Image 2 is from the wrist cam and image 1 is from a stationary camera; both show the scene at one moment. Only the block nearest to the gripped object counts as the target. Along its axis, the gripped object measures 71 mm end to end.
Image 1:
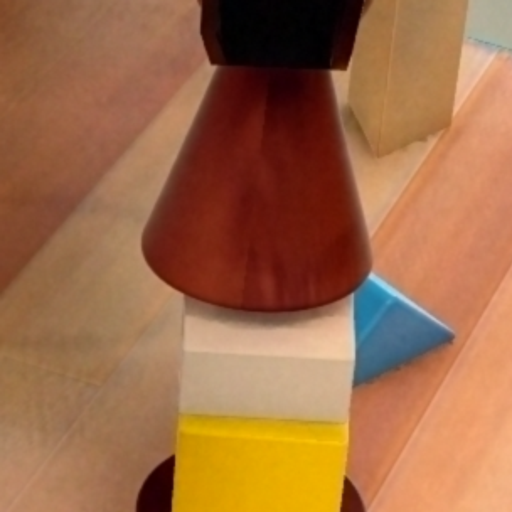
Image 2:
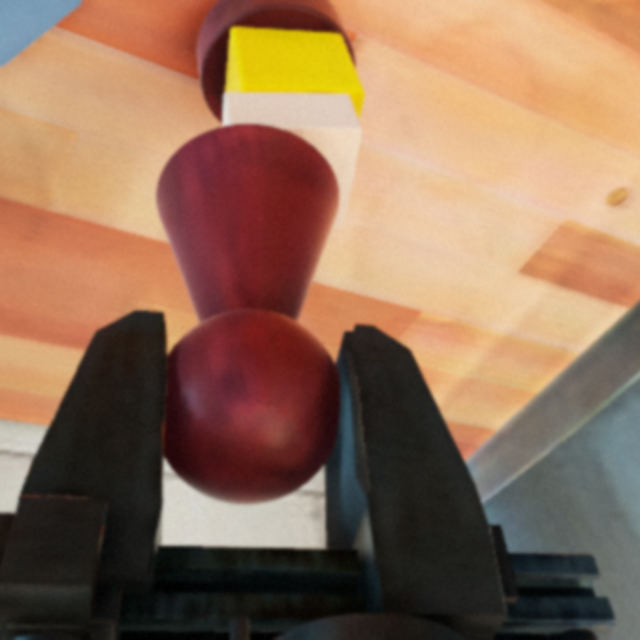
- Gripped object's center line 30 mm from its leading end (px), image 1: (271, 98)
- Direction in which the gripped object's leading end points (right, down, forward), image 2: [-0.07, -0.69, 0.72]
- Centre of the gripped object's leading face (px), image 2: (248, 198)

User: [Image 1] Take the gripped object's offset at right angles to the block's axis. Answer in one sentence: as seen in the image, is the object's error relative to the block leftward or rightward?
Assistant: Its error is leftward.
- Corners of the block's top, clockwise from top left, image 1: (185, 246), (352, 257), (357, 359), (181, 348)

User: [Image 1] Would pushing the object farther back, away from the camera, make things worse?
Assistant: Yes

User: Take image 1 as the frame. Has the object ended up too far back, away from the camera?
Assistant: Yes
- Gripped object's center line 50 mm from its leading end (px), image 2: (250, 381)

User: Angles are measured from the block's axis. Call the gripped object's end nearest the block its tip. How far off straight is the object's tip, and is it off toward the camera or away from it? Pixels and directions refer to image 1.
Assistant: 6°, toward the camera
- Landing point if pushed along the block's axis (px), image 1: (256, 267)
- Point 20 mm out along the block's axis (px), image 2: (305, 243)
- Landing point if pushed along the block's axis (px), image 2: (247, 191)
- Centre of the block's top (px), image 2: (291, 182)
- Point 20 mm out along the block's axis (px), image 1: (279, 203)
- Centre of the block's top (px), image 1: (269, 301)
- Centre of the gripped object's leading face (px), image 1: (257, 256)

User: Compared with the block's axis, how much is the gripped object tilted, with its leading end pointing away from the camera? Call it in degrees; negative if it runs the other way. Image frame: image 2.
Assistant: 2

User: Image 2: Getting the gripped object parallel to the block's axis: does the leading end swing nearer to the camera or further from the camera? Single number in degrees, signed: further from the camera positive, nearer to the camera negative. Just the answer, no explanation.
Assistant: -2
